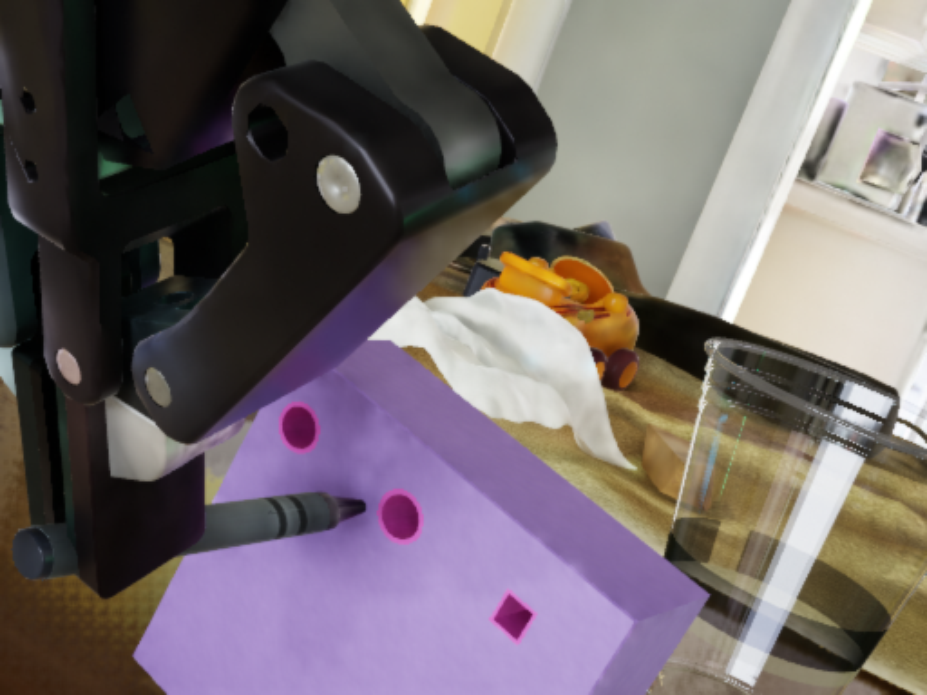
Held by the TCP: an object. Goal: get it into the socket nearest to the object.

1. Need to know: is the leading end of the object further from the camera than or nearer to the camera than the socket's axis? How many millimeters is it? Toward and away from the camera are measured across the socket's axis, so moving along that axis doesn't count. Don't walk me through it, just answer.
Further, 8.5 mm

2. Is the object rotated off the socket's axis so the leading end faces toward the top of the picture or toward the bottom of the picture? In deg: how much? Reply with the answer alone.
Up, 1 degree

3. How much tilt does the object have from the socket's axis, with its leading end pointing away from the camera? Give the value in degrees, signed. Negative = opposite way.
-1

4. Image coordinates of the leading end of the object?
(362, 505)

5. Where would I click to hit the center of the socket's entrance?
(400, 517)

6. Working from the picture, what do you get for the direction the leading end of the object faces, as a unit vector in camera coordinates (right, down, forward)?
[0.55, 0.00, 0.83]

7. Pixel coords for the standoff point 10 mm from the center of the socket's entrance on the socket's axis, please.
(369, 522)

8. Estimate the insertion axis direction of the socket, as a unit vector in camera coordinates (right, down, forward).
[0.54, 0.02, 0.84]

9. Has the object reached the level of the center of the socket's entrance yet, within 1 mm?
Yes

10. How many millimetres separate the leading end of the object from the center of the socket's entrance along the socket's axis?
0.2 mm

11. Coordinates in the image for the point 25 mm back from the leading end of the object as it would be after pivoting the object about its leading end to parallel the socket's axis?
(280, 517)

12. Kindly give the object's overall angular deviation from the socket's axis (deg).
1 degree
